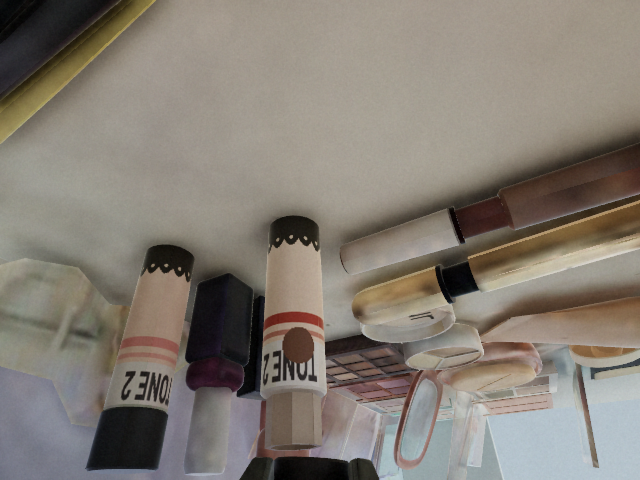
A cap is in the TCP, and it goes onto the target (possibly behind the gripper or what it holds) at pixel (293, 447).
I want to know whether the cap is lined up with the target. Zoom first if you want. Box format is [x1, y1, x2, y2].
[240, 320, 400, 480]
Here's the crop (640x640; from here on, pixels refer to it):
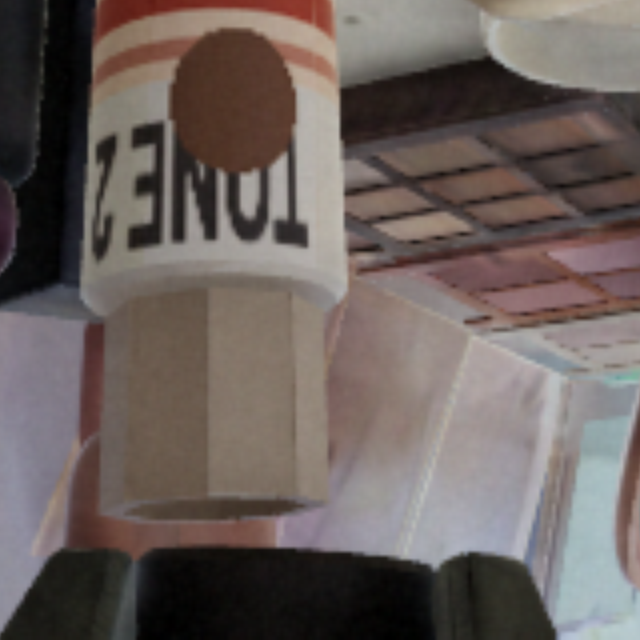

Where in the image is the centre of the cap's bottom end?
[289, 560]

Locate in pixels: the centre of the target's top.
[214, 509]

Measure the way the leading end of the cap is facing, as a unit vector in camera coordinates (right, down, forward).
[0.04, -0.83, 0.56]

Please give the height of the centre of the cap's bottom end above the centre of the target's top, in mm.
3

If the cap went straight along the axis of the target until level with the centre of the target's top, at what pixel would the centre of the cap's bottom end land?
[287, 503]

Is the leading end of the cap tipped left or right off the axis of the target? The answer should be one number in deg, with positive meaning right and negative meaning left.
5

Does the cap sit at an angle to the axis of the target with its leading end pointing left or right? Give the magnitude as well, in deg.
5° right

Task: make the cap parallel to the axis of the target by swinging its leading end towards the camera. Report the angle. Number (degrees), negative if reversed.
-1
